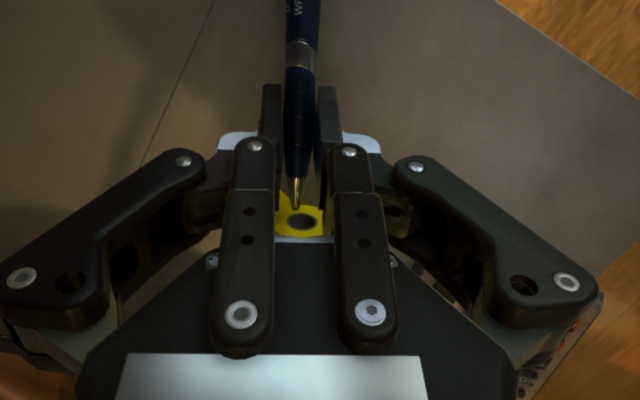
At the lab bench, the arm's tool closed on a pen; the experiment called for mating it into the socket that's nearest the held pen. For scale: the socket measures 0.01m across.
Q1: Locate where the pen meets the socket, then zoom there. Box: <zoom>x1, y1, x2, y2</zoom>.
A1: <zoom>210, 110, 350, 250</zoom>
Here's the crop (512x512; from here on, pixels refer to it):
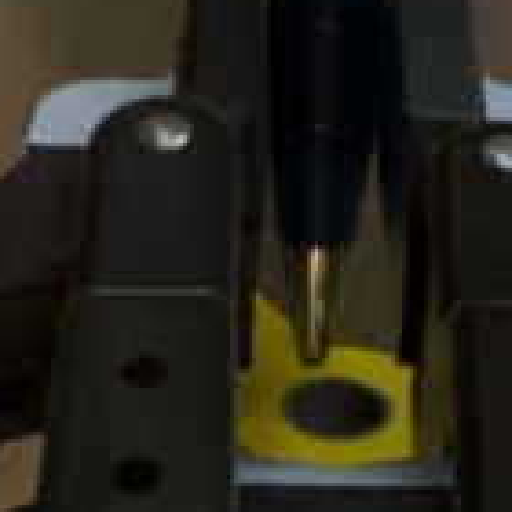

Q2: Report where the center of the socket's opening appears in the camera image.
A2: x=336, y=408

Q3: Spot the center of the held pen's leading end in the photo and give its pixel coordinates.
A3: x=312, y=362

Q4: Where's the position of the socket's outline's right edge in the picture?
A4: x=385, y=410

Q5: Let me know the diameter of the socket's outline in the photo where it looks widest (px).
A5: 97 px

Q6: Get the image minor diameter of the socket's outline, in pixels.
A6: 54 px

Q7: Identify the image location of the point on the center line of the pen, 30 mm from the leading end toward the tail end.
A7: x=322, y=90

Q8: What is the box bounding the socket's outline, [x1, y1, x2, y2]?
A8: [288, 381, 385, 436]

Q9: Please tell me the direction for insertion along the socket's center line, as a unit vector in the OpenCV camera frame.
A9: [-0.07, 0.85, 0.52]

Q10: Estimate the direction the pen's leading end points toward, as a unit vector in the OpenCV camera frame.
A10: [-0.06, 0.88, 0.47]

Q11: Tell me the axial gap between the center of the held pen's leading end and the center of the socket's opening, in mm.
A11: 3 mm

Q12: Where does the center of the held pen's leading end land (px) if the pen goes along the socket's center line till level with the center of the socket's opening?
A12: x=311, y=386

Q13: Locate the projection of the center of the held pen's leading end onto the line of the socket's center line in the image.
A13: x=338, y=384

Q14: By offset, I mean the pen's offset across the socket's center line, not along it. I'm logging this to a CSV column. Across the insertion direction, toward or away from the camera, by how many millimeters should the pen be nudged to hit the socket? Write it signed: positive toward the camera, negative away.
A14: 4

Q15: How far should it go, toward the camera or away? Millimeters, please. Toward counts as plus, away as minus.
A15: +4 mm

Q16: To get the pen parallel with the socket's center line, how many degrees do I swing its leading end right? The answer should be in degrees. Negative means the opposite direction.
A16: -1

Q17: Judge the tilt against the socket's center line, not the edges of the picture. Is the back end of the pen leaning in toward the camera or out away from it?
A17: away

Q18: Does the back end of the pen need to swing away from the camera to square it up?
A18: No

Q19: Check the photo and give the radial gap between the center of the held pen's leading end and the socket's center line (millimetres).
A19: 5 mm
